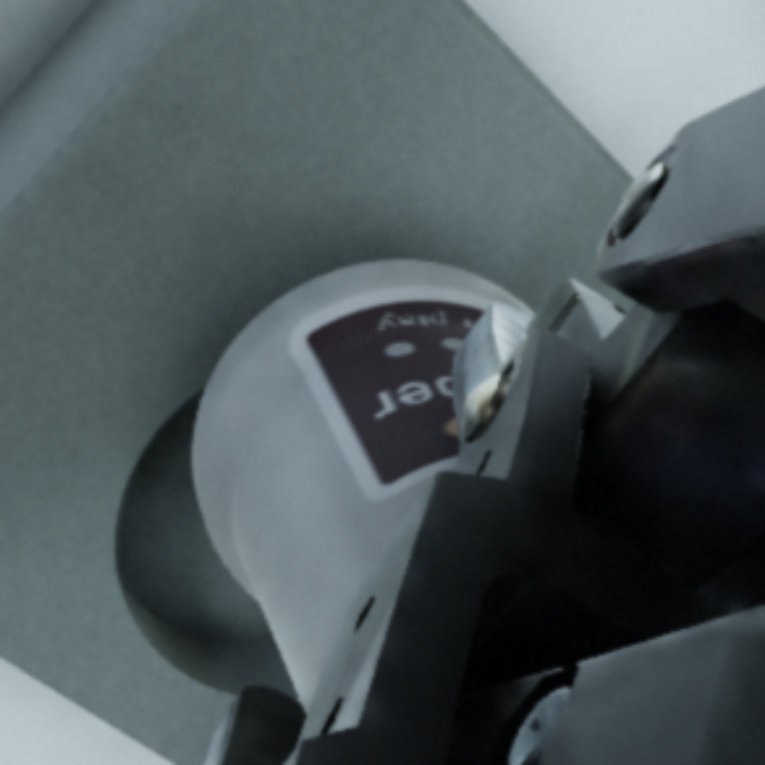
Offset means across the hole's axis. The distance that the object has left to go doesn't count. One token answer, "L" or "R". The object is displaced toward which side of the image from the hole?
R
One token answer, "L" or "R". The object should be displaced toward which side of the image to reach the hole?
L
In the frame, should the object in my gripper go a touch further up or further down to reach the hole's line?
down
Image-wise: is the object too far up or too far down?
Too far up
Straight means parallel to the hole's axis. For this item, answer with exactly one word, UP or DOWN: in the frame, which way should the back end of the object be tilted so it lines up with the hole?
UP
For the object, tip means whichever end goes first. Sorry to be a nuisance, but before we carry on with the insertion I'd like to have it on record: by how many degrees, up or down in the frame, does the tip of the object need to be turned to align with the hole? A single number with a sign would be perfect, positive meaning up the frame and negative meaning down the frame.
-3°
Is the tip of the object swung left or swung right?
It's swung right.
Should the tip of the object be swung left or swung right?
It should be swung left.
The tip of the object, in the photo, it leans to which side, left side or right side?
right
